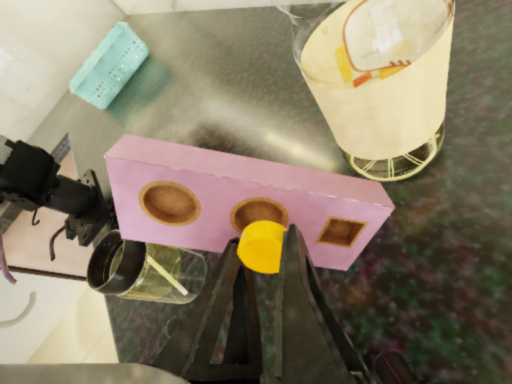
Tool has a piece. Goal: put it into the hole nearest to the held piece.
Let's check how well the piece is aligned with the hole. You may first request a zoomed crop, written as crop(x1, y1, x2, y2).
crop(210, 150, 350, 290)
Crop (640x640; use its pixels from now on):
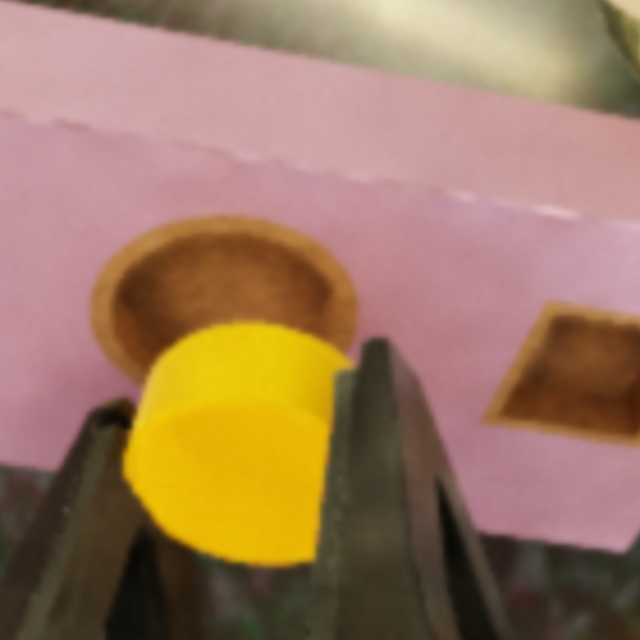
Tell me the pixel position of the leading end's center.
(262, 404)
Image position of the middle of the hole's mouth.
(223, 318)
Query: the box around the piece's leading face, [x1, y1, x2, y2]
[147, 318, 379, 481]
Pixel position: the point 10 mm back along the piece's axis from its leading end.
(251, 468)
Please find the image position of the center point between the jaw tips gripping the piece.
(250, 403)
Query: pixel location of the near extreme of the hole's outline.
(222, 232)
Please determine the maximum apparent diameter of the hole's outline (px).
227 px
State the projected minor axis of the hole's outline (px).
161 px
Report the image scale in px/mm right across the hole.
7.4
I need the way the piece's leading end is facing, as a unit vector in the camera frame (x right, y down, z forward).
[0.16, -0.59, 0.79]
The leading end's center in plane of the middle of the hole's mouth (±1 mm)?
no
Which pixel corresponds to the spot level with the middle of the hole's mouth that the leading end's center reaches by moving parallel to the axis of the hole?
(259, 308)
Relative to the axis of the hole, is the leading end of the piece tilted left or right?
right
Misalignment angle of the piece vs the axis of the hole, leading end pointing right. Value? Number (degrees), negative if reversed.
8
